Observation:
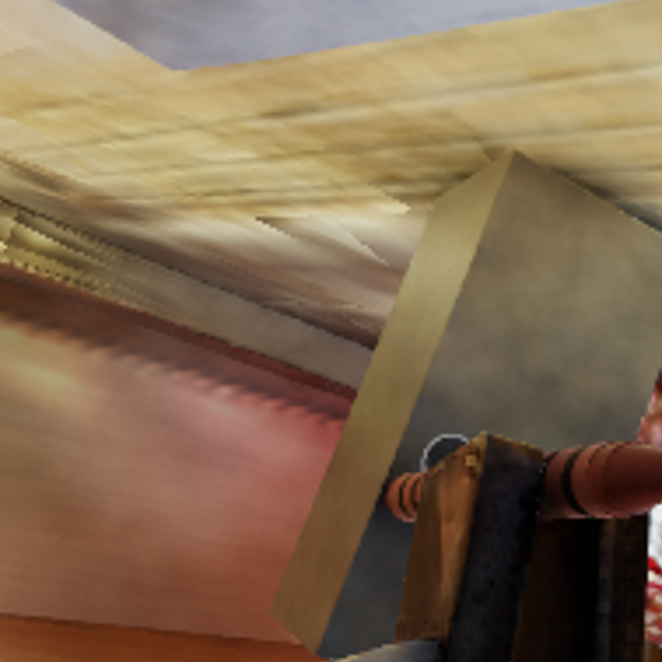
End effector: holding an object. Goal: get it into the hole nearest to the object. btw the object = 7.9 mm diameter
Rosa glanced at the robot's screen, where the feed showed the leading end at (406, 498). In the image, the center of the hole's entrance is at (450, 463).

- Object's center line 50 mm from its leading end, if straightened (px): (527, 525)
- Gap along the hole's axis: 1.2 mm
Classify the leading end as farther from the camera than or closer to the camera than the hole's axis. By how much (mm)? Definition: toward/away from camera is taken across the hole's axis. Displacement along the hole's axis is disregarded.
Closer, 7.1 mm
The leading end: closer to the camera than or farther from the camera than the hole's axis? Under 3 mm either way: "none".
Closer
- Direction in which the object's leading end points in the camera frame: [-0.42, 0.08, 0.90]
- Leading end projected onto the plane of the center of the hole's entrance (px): (404, 497)
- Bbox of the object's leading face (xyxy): [385, 475, 428, 520]
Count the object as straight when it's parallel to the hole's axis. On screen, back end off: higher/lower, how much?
Higher, 5°
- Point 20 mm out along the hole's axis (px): (494, 468)
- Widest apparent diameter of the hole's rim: 54 px
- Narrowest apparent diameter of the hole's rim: 50 px
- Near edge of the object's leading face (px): (385, 494)
